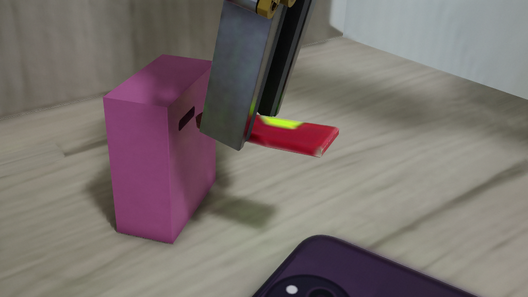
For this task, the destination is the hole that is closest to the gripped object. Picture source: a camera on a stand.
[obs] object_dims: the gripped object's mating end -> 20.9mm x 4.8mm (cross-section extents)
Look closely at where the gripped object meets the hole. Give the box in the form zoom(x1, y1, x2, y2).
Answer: zoom(150, 0, 400, 250)
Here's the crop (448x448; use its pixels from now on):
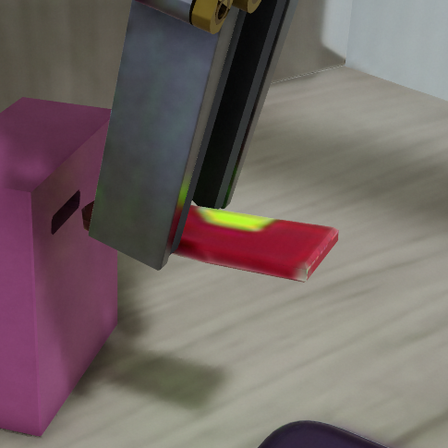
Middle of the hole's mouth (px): (66, 211)
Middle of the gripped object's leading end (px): (86, 210)
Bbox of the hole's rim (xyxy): [51, 190, 80, 234]
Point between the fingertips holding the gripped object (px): (164, 212)
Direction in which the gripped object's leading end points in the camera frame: [-0.90, -0.18, 0.39]
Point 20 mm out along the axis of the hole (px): (131, 222)
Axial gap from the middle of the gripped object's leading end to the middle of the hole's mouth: 6 mm
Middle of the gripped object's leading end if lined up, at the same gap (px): (86, 215)
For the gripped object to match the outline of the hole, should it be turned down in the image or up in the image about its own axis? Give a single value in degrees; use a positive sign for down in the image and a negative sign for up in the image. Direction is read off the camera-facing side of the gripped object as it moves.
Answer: -2
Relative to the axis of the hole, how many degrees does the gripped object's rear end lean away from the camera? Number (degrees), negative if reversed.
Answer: -11
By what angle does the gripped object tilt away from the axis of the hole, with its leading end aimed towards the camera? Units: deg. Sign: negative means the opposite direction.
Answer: -11
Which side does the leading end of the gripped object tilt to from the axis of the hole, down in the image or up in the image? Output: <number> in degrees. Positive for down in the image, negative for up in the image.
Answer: -1
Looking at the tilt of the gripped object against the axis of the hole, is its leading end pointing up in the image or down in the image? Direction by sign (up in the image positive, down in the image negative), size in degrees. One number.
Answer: 1
